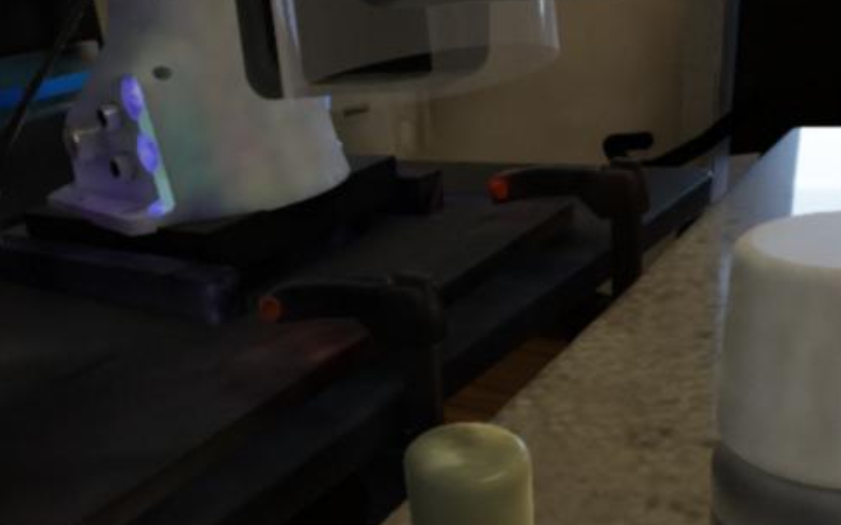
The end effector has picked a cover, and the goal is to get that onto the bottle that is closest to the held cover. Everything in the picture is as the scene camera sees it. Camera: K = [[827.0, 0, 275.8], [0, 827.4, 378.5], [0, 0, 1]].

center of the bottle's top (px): [464, 448]
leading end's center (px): [417, 82]
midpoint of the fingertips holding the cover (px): [434, 41]
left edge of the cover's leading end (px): [285, 105]
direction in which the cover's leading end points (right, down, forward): [0.13, 0.98, 0.16]
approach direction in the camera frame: [0.16, 0.89, 0.42]
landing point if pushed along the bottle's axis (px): [450, 454]
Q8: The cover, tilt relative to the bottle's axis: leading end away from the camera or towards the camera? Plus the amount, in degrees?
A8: 16.2 degrees towards
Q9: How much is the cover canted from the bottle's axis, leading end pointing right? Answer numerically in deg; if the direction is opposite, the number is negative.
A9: 1.1
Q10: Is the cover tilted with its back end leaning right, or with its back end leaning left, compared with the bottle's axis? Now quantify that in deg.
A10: 1.1 degrees left
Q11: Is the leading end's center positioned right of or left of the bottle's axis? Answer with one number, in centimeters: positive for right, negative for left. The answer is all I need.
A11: -0.14
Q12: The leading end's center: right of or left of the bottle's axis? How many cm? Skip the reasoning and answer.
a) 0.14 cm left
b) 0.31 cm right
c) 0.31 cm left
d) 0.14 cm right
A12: a
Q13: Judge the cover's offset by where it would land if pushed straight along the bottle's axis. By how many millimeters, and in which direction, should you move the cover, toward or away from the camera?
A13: 0.9 mm away from the camera
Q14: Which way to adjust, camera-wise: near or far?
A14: Far.
